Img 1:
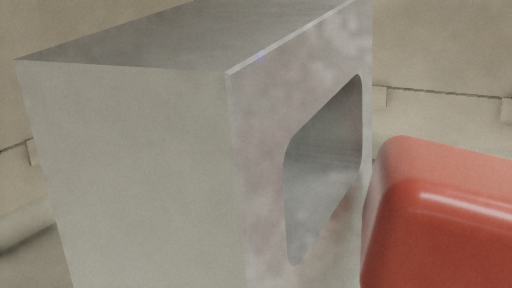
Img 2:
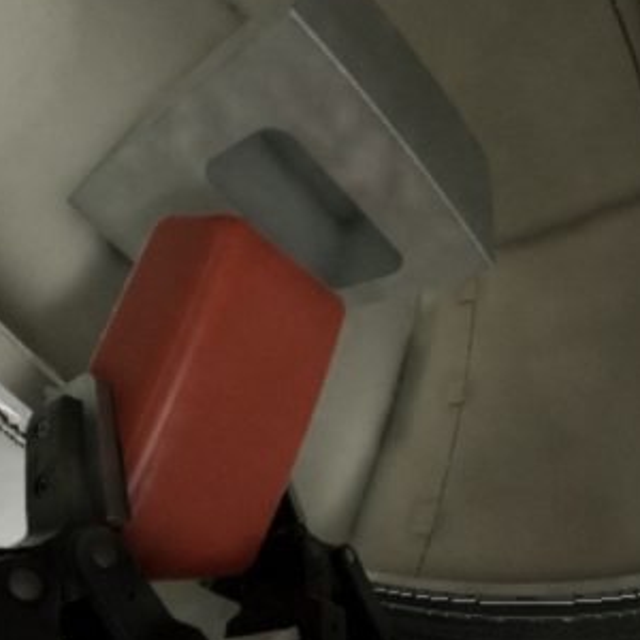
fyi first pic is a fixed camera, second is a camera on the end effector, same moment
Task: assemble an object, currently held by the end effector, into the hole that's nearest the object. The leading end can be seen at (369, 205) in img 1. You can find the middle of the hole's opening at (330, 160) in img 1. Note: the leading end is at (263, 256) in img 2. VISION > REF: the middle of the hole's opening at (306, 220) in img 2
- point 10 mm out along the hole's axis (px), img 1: (364, 164)
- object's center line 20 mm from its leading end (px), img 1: (440, 223)
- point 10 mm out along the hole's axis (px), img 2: (297, 245)
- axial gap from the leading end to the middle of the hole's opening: 12.1 mm
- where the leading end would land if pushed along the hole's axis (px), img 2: (275, 227)
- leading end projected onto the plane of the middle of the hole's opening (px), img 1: (329, 198)
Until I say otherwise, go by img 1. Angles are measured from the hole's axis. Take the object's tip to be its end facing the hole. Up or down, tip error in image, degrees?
Up 5.7°
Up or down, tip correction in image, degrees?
Down 5.7°
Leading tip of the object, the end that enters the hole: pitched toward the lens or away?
Toward the lens
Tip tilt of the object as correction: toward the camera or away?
As correction, the tip should be tilted 17.2° away from the camera.
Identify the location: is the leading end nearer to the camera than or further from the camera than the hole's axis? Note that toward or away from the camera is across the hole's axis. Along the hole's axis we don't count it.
further
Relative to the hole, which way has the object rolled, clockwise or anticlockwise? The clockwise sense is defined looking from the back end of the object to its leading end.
clockwise
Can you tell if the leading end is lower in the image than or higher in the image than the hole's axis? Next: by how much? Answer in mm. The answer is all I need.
11.2 mm lower
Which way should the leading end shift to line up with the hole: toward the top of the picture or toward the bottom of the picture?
up
